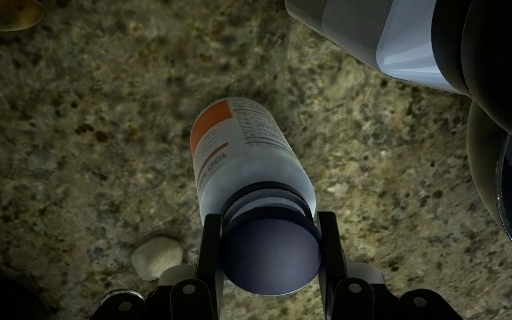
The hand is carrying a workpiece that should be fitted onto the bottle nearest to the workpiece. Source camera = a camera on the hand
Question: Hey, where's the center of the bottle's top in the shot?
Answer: [269, 239]
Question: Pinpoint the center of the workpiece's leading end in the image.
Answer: [270, 247]
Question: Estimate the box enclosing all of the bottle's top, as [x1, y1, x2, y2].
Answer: [227, 202, 311, 274]
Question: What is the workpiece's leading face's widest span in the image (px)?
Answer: 102 px
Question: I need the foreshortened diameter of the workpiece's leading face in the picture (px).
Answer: 79 px
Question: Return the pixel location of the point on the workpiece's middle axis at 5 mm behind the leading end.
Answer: [271, 256]
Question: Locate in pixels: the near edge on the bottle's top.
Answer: [257, 205]
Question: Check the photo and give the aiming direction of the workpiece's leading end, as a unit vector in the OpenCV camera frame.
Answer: [0.01, -0.50, 0.86]
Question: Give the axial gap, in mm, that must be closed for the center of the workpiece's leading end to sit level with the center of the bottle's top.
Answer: 4.5 mm
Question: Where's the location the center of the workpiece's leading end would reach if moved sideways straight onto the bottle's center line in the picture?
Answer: [272, 246]
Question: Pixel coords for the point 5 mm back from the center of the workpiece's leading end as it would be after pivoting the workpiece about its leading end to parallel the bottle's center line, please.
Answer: [273, 255]
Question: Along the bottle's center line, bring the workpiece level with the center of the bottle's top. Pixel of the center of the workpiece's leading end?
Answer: [268, 240]
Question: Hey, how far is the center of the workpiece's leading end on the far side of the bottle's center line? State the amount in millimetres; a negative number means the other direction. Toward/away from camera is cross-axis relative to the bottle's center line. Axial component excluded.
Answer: 0.0
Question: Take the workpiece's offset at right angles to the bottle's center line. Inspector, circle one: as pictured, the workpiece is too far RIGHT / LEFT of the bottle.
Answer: Left
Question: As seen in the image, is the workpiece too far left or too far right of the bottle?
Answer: Too far left
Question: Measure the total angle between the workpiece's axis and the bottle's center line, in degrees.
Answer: 12 degrees
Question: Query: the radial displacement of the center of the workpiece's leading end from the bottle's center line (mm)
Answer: 0.6 mm
